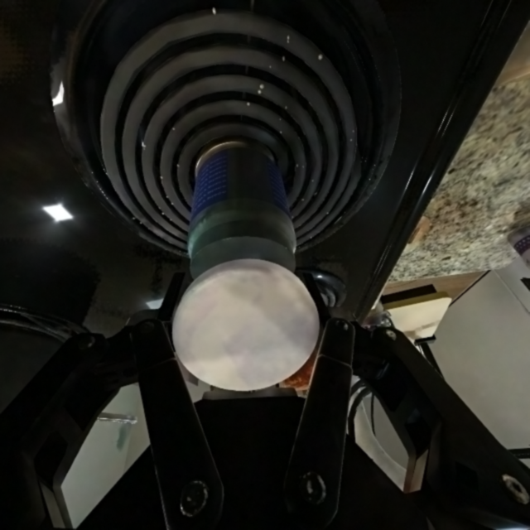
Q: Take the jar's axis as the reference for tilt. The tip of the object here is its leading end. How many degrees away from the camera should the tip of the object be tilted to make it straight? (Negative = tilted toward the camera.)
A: -33.3°
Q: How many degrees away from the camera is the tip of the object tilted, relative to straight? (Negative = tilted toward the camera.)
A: 33.3°
